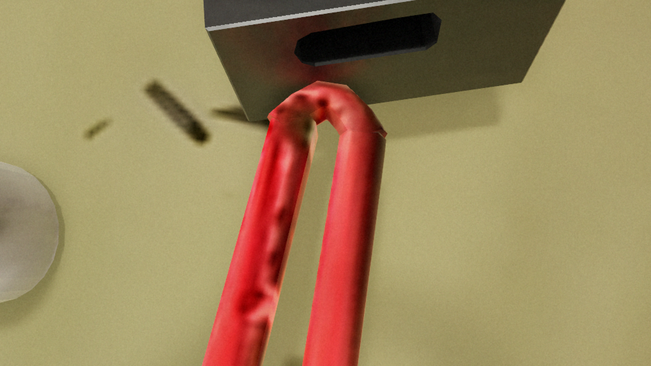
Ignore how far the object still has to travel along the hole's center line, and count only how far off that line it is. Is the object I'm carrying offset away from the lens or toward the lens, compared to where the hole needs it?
It's offset away from the lens.
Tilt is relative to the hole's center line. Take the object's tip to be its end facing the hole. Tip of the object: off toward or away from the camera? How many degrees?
Away, 4°
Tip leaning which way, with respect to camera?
Away from the camera.
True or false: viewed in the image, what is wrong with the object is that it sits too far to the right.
False
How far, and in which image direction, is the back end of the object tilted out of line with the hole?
17° to the left
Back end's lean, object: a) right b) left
b
